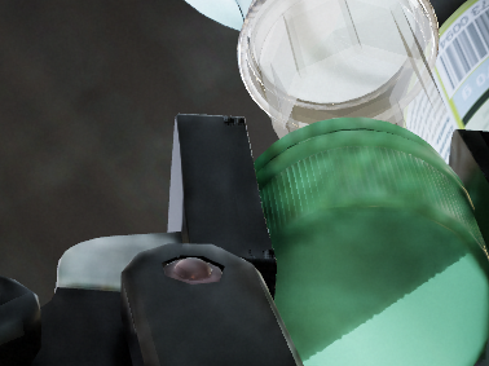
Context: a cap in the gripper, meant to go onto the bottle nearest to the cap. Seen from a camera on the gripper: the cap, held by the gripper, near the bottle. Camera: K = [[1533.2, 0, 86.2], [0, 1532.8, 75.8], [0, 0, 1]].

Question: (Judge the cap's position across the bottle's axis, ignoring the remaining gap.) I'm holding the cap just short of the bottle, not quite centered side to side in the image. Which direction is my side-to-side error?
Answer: Leftward.
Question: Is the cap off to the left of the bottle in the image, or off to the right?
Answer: It's off to the left.
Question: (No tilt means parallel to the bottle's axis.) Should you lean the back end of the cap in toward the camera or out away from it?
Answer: away
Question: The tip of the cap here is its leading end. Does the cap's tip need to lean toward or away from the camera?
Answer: It needs to lean toward the camera.
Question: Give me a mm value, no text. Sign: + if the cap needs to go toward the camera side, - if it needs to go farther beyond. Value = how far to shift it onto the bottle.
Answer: -2
